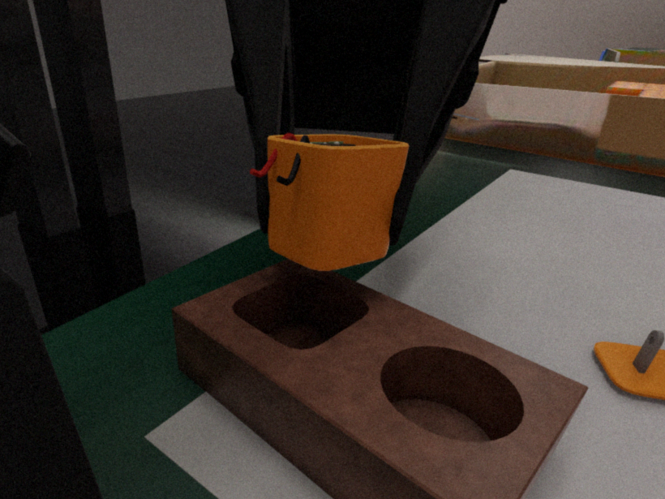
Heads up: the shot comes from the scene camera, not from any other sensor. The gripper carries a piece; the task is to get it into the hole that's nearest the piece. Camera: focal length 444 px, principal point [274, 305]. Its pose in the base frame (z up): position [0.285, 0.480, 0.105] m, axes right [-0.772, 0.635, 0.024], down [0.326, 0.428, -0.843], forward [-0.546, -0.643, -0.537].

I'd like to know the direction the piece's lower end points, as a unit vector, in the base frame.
[0.09, 0.08, -0.99]

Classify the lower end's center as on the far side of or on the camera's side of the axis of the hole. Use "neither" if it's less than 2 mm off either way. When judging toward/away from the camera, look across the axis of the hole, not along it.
far side

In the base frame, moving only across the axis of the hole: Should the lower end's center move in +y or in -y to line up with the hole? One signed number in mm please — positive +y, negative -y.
0

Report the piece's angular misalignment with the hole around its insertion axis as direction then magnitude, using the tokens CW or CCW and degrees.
CW 9

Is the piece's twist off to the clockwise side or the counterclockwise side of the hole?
clockwise

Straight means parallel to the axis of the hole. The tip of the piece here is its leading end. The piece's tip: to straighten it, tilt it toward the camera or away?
Away, by 7°.

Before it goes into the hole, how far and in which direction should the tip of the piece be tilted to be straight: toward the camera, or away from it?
7° away from the camera

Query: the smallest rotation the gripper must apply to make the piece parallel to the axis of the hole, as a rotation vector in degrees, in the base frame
[-5, 5, 0]

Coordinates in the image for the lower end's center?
[326, 252]

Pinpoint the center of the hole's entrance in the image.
[300, 307]

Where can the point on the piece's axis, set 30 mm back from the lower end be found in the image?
[335, 154]

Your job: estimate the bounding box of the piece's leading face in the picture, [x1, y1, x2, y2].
[269, 236, 385, 272]

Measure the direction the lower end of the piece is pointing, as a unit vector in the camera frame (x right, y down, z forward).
[-0.04, 0.90, 0.43]

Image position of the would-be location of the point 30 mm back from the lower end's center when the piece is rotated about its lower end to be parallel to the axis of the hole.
[335, 156]

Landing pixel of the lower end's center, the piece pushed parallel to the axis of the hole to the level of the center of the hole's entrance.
[322, 298]
